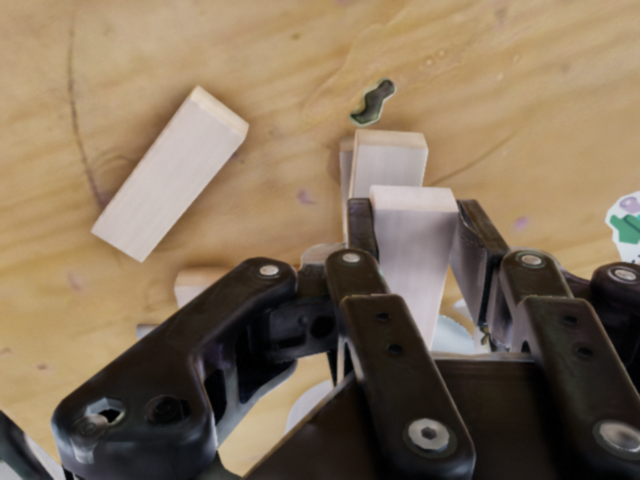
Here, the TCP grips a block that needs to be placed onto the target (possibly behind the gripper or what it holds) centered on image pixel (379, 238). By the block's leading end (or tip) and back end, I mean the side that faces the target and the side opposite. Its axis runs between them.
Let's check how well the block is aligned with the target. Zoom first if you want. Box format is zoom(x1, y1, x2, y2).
zoom(260, 60, 600, 400)
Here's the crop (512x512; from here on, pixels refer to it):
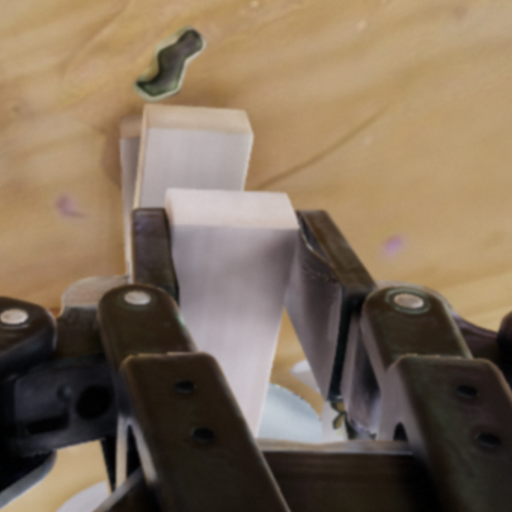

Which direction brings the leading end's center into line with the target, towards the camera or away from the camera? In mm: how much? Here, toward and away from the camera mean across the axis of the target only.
1.9 mm towards

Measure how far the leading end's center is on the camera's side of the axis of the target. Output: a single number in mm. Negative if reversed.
-1.9

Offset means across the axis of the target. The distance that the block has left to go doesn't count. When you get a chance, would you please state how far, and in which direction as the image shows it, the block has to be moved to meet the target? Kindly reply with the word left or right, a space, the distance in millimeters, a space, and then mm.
left 3.8 mm

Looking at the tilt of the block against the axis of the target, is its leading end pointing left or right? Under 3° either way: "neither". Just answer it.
neither

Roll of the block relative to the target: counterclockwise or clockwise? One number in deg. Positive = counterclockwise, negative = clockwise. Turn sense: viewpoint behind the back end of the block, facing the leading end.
1

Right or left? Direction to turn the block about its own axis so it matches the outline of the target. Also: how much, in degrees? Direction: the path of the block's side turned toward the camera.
1° right

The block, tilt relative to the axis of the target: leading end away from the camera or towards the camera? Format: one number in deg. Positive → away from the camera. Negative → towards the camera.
0

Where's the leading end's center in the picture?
(205, 336)

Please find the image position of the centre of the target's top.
(179, 269)

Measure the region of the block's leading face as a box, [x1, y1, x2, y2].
[139, 187, 287, 454]

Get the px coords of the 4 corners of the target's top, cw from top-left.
(145, 126), (255, 133), (208, 386), (117, 380)

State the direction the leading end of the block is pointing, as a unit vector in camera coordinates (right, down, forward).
[0.01, -0.56, 0.83]

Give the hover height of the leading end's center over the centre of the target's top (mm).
25.2

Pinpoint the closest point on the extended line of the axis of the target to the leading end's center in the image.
(187, 331)

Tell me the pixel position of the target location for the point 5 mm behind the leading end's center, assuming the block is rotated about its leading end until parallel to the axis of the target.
(207, 350)
